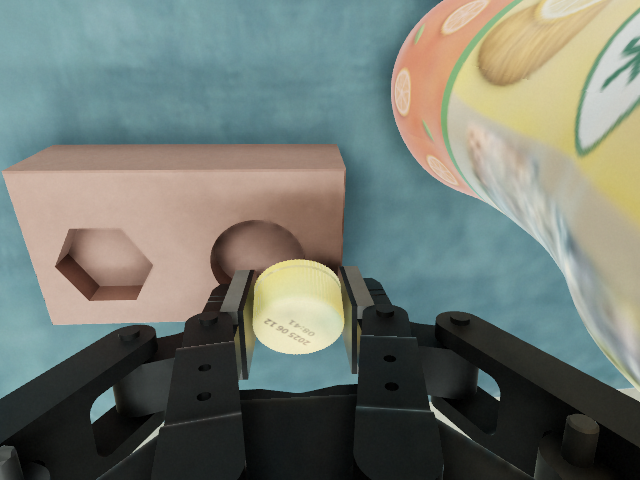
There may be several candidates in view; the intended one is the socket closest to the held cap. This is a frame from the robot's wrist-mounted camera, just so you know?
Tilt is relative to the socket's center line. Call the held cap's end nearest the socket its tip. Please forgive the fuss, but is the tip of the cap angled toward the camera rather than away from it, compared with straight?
Yes

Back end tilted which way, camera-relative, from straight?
Away from the camera.

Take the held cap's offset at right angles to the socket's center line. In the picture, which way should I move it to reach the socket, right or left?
left

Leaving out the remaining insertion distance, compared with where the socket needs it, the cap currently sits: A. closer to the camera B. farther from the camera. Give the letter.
B

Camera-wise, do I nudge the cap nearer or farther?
nearer

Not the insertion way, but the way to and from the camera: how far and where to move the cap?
5.0 mm closer to the camera
